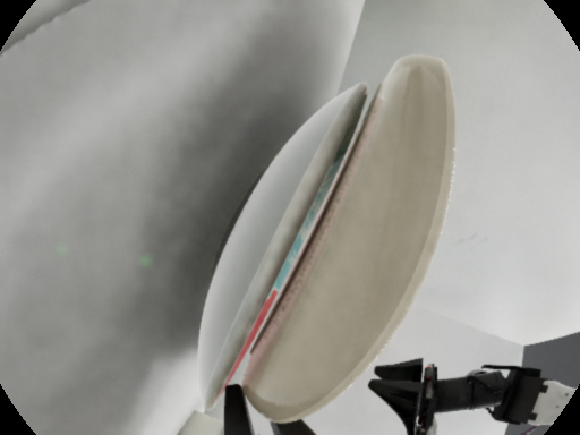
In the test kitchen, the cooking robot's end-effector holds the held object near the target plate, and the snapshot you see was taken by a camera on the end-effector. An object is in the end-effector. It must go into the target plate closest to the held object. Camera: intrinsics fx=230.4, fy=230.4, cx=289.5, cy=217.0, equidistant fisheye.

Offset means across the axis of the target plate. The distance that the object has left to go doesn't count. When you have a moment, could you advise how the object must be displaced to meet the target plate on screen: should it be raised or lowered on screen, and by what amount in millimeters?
Lowered, 24 mm
